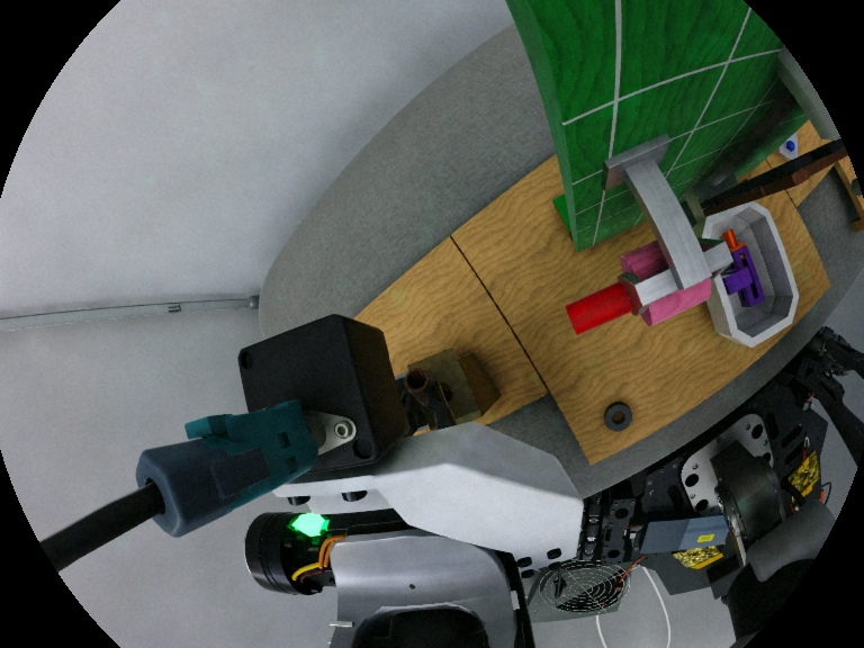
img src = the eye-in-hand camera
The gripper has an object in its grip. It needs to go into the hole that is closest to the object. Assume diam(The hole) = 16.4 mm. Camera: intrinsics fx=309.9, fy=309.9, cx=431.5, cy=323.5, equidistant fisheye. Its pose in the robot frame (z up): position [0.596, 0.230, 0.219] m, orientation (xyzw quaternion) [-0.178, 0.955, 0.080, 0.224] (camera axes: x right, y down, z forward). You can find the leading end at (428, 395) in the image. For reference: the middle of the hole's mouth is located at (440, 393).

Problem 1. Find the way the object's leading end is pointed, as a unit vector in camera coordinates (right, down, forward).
[0.24, 0.52, 0.82]

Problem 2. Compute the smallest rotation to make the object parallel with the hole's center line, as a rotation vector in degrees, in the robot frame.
[-1, -3, -2]

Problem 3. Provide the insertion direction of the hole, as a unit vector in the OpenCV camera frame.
[0.19, 0.49, 0.85]

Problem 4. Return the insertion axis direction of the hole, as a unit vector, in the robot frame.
[0.00, 0.59, -0.81]

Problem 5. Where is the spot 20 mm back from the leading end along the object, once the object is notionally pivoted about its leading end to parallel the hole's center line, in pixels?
(422, 386)

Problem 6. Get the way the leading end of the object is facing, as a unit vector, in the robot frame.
[-0.06, 0.60, -0.80]

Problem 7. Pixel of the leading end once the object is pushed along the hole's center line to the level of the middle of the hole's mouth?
(429, 396)

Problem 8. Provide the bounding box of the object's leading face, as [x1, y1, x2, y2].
[418, 385, 440, 406]

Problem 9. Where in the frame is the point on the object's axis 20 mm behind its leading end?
(420, 385)

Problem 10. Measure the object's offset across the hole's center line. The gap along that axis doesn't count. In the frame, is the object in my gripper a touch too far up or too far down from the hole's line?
down

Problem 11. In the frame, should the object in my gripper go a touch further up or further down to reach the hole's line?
up

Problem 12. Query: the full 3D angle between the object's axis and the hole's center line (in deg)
4
